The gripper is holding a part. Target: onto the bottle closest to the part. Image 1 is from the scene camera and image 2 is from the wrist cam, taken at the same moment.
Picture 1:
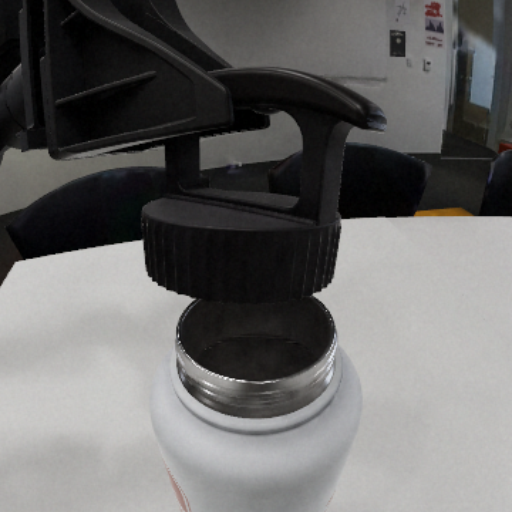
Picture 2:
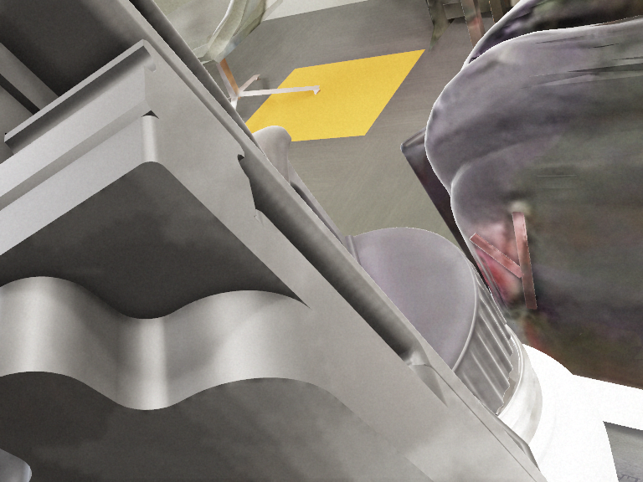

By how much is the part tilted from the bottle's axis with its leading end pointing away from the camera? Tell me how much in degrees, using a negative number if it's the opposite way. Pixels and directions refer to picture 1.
-11
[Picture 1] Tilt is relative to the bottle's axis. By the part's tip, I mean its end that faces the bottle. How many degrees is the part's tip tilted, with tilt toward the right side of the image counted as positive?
-4°
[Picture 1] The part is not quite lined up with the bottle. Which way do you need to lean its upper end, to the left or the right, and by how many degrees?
To the left, 4°
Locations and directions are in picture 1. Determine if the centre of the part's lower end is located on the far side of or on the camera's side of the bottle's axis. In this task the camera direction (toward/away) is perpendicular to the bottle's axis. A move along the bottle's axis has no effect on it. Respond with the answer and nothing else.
far side
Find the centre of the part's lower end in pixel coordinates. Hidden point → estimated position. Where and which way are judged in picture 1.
(239, 265)
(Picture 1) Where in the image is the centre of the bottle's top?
(255, 323)
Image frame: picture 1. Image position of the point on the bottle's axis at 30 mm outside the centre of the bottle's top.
(254, 248)
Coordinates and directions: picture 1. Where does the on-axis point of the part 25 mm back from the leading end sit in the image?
(241, 197)
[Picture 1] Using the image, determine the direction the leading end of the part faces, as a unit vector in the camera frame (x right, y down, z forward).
[0.01, 0.88, 0.48]
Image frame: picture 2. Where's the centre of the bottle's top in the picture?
(423, 373)
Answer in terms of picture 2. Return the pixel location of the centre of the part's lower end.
(388, 380)
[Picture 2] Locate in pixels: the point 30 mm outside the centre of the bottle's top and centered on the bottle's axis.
(392, 296)
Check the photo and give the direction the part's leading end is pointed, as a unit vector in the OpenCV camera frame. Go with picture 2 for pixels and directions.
[0.52, 0.64, 0.56]
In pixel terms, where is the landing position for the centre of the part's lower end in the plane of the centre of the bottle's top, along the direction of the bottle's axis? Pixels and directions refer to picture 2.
(404, 417)
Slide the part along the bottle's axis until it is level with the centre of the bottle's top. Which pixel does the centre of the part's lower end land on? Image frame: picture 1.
(241, 298)
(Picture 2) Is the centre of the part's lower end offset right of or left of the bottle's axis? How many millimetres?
9.5 mm left
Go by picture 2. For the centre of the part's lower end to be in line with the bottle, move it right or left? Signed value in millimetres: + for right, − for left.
9.5
